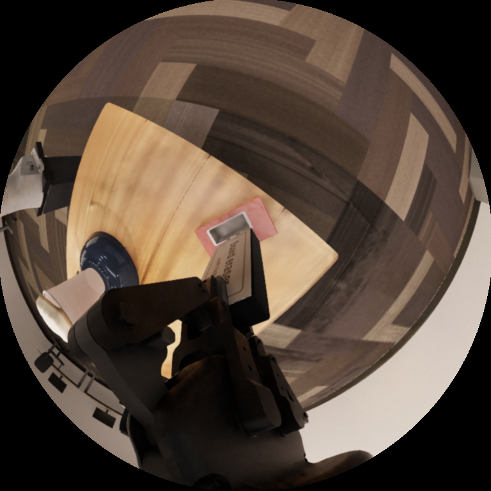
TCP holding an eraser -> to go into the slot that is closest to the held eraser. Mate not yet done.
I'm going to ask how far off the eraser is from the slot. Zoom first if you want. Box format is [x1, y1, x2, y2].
[180, 170, 320, 310]
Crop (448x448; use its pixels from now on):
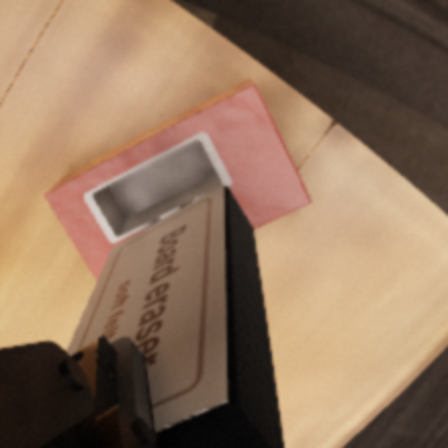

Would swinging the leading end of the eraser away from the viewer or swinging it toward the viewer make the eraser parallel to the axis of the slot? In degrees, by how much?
1° away

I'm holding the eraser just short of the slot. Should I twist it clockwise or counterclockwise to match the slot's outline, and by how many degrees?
Clockwise, 4 degrees.

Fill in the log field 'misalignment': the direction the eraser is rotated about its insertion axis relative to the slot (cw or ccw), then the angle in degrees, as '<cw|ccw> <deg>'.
ccw 4

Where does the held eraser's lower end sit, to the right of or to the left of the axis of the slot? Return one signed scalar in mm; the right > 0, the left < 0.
16.7

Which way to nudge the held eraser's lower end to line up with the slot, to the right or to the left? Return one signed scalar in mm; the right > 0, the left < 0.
-16.7

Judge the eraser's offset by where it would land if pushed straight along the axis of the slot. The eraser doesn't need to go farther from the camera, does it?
No, it doesn't.

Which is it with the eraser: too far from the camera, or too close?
Too far from the camera, 7.9 mm.

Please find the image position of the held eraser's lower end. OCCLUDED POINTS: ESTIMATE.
[181, 238]

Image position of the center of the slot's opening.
[156, 189]

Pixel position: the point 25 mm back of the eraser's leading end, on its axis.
[177, 263]

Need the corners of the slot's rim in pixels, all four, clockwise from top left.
[90, 194], [199, 138], [223, 185], [116, 237]

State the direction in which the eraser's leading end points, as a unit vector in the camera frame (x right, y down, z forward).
[0.02, -0.38, 0.92]

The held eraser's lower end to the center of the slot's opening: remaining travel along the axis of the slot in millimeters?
Unclear at this size: about 18 to 44 mm. A closer look would settle it.

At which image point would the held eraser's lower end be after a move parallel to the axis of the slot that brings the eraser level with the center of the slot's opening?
[186, 215]
